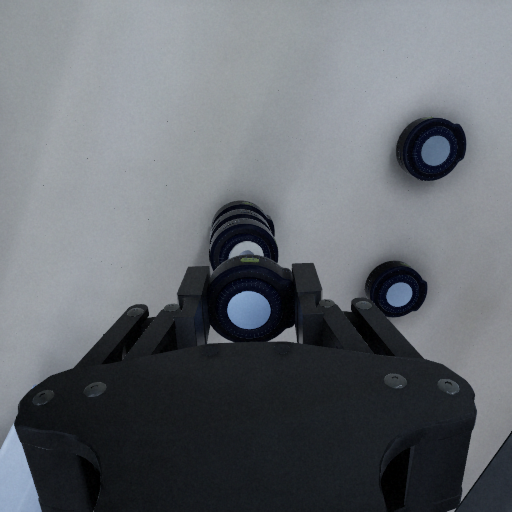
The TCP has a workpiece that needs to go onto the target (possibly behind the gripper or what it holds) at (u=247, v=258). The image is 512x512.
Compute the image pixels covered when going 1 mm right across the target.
2.4
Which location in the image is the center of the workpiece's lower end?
(252, 292)
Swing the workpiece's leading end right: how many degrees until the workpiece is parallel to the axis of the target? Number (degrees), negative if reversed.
-6.3
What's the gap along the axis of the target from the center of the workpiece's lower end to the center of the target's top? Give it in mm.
35.3 mm
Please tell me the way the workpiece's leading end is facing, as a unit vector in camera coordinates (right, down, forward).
[0.01, -0.39, 0.92]
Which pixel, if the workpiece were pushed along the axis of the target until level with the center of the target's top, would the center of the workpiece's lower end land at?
(245, 257)
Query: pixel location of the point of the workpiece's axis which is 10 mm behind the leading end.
(251, 307)
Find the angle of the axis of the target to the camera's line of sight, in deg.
20.3°
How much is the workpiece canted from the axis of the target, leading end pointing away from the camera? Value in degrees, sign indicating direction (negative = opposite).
-1.9
